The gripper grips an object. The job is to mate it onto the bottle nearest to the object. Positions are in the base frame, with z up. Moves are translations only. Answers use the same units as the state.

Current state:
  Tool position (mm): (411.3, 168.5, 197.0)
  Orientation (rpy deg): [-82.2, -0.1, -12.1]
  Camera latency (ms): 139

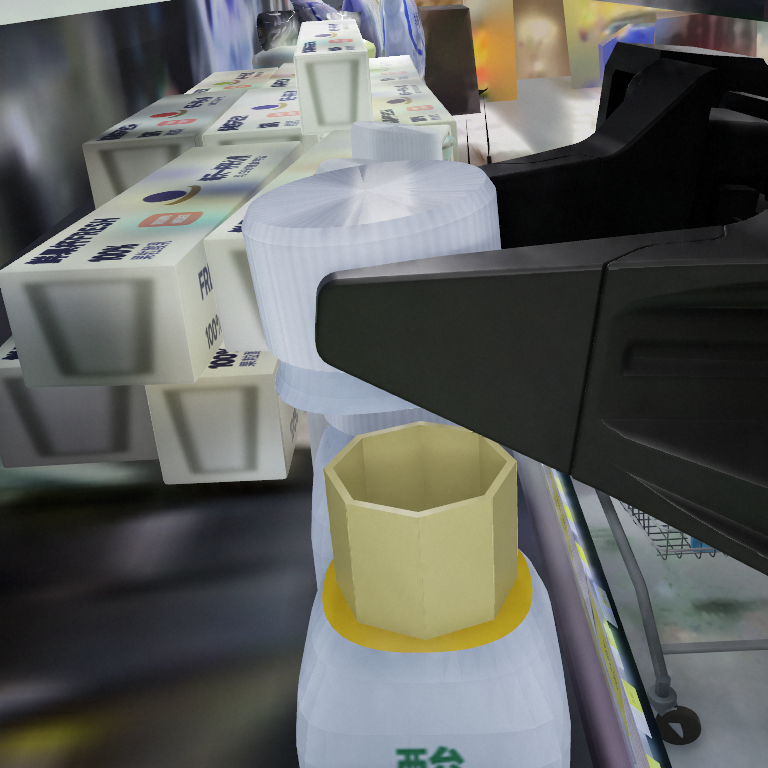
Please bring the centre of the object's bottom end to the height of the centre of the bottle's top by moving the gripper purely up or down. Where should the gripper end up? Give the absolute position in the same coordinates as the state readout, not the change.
(411.3, 168.5, 178.2)

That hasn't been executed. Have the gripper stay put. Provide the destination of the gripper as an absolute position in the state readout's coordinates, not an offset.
(411.3, 168.5, 197.0)

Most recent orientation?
[-82.2, -0.1, -12.1]
